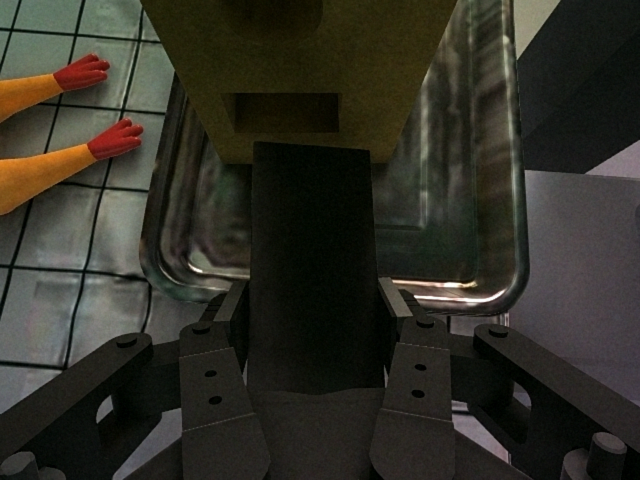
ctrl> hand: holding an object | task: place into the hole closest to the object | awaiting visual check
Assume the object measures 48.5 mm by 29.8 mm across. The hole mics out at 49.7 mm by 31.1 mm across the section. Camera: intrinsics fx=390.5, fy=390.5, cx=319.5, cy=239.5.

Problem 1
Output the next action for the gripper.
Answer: Tilt the object's rear end 4.8 deg further from the camera, pivoting on its leading end. Twist it 8.6 deg anticlockwise, as seen from its rear end. Shift the object 10.7 mm to the left and 5.5 mm nearer to the camera. Then slide it straight in.

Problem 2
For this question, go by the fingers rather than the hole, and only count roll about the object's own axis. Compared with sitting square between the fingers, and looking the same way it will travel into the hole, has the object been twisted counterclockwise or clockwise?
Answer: clockwise

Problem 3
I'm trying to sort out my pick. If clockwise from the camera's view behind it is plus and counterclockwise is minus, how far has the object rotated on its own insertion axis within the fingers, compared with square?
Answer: 8.5°

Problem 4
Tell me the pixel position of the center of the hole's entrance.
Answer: (284, 114)

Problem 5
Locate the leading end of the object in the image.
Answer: (308, 162)

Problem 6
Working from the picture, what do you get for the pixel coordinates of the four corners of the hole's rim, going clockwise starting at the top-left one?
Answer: (219, 92), (343, 92), (338, 132), (234, 132)

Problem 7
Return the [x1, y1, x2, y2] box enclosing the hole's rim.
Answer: [219, 92, 343, 132]

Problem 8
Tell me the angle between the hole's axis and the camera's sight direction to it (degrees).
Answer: 57.7

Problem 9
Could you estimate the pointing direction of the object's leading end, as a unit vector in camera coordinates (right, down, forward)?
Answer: [-0.02, -0.94, 0.33]

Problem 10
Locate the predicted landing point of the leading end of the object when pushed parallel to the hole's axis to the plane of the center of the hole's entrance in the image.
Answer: (308, 121)

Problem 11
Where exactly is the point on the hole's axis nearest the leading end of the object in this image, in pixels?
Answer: (284, 156)

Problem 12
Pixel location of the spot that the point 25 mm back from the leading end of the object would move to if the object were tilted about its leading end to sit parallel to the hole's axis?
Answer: (309, 216)
